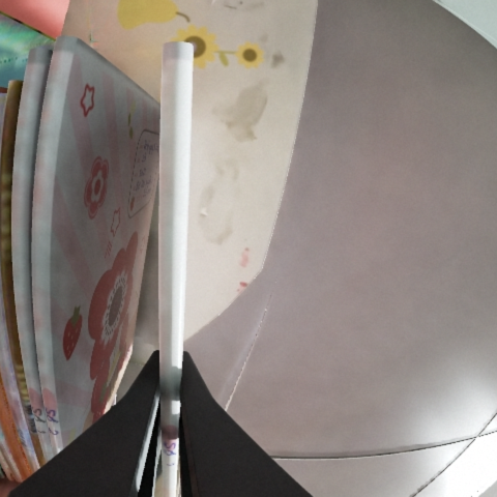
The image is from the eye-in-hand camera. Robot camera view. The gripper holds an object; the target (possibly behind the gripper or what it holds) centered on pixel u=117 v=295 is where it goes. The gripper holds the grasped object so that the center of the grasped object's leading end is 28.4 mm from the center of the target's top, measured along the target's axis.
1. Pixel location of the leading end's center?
(168, 306)

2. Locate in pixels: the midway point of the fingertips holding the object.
(171, 362)

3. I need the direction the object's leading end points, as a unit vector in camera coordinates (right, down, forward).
[-1.00, -0.03, -0.01]

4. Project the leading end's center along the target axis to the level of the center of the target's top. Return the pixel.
(118, 294)

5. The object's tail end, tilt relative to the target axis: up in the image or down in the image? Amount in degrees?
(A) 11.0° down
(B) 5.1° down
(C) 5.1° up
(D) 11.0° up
D

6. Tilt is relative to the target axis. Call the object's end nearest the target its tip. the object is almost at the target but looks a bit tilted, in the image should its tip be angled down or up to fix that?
its tip should be angled up.

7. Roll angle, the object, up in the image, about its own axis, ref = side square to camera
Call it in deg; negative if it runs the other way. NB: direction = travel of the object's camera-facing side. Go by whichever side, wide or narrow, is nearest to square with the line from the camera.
-31.8

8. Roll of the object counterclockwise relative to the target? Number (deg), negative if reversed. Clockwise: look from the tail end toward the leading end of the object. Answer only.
1.6

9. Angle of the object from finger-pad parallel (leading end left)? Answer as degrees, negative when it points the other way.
89.9

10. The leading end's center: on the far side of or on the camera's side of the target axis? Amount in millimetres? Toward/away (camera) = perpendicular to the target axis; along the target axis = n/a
Can't tell exactly from this view: somewhere between 6 mm to the camera's side and 7 mm to the far side. I'd look again from closer, or from another side.

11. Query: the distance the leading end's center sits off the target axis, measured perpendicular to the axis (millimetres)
1
